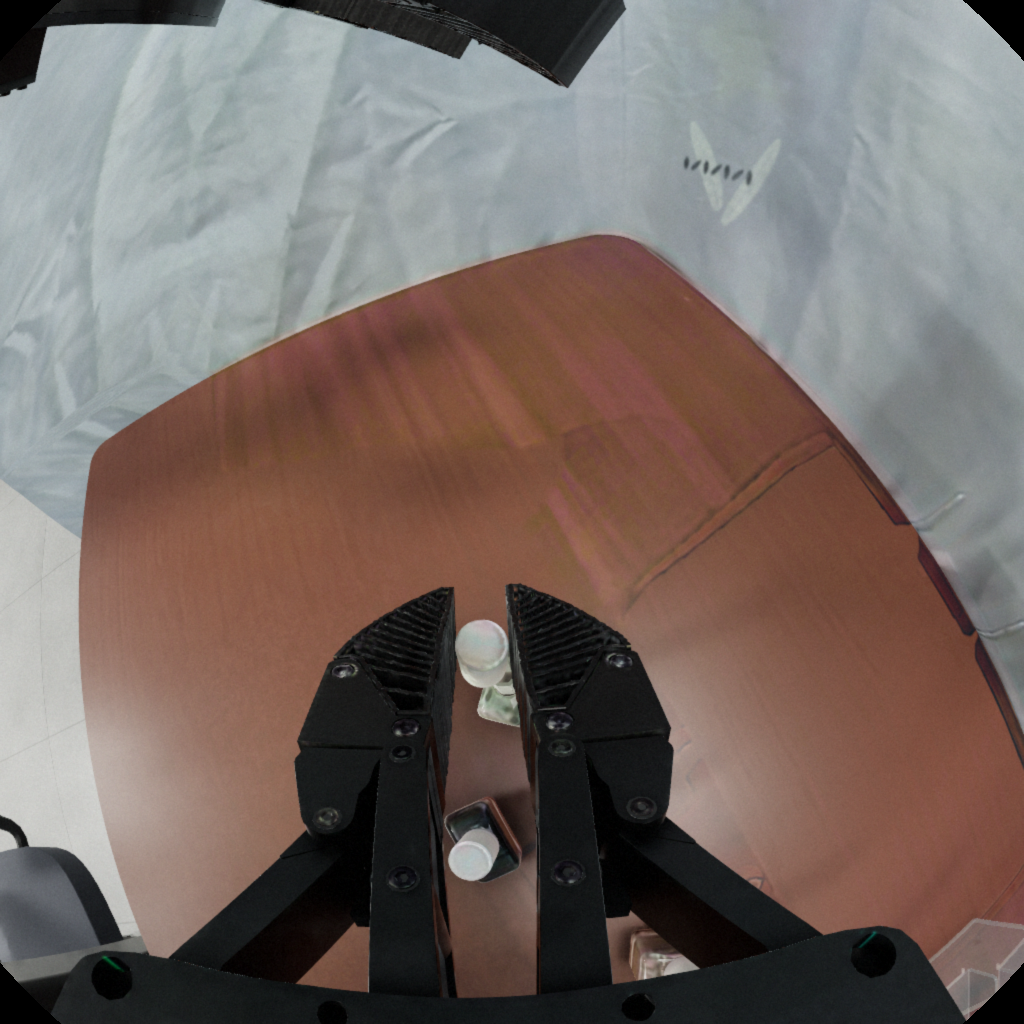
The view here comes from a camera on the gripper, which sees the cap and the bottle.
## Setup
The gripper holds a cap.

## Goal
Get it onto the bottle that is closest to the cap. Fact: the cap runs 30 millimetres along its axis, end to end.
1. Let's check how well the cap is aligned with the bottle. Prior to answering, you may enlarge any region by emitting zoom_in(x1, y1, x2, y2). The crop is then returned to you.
zoom_in(440, 620, 540, 720)
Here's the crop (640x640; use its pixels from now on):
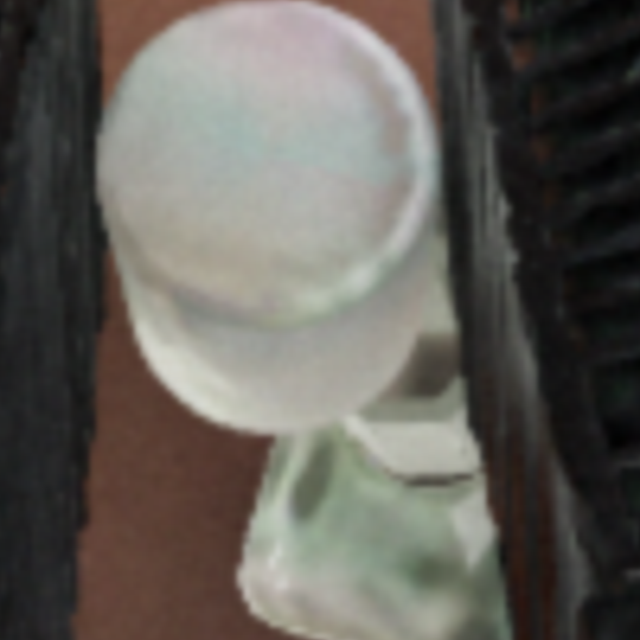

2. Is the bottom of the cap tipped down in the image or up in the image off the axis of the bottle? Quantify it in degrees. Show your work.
Bottom at (276, 290)
30 mm back along its center line: (267, 154)
If it were straight, that would be at (203, 174)
The difference has a component of 20.7 px up in the image
At about 21.22 px/mm, that's 20.7 / 21.22 = 1.0 mm
Its rear end leans asin(1.0 / 30) = 2° that way, so its bottom points down in the image
Final answer: down, 2 degrees

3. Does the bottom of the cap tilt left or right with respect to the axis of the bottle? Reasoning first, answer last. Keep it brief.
Bottom at (276, 290)
30 mm back along its center line: (267, 154)
If it were straight, that would be at (203, 174)
The difference has a component of 63.2 px right
At about 21.84 px/mm, that's 63.2 / 21.84 = 2.9 mm
Its rear end leans asin(2.9 / 30) = 6° that way, so its bottom points left
Final answer: left
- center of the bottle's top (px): (404, 329)
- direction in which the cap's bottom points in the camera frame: [-0.04, 0.51, 0.86]
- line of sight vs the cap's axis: 12 degrees
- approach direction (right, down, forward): [0.05, 0.48, 0.87]
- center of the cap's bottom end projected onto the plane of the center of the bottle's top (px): (303, 332)
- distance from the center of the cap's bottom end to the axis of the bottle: 6.0 mm
